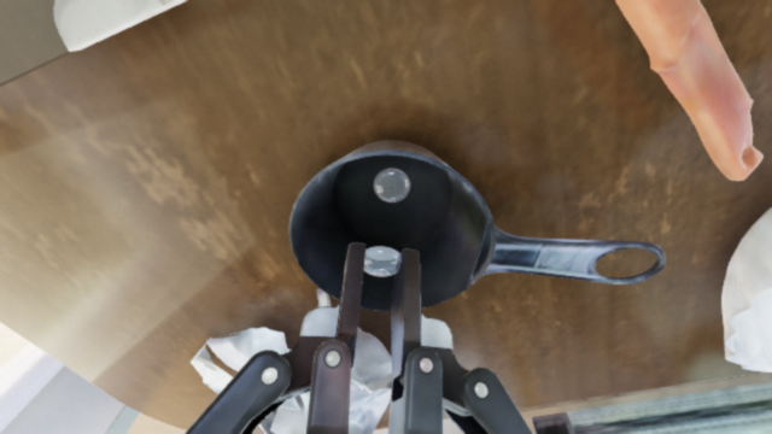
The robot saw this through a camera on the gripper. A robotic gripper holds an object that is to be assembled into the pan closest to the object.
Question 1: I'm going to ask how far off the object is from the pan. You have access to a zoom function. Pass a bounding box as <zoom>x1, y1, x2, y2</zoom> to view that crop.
<zoom>220, 80, 550, 410</zoom>
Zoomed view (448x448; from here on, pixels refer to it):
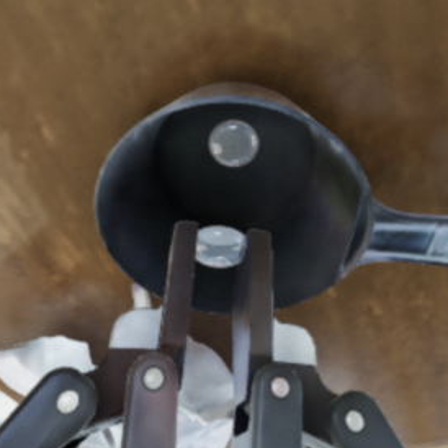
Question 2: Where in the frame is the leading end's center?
(219, 236)
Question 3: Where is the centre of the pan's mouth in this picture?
(231, 222)
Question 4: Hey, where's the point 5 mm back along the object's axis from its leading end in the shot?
(218, 251)
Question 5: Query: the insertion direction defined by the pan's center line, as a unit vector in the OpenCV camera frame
[0.04, -0.54, 0.84]
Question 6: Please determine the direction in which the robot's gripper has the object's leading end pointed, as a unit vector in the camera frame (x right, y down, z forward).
[0.05, -0.83, 0.55]
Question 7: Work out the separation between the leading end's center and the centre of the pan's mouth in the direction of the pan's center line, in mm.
6.8 mm
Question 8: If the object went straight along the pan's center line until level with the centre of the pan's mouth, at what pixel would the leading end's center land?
(220, 223)
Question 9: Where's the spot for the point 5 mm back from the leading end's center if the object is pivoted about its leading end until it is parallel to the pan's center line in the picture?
(218, 246)
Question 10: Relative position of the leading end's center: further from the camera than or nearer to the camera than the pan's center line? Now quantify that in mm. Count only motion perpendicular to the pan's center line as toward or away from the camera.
Further, 0.6 mm
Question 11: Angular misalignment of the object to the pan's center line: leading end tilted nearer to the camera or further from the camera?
Nearer
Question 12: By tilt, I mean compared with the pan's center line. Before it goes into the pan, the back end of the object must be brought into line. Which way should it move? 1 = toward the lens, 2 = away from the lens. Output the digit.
1
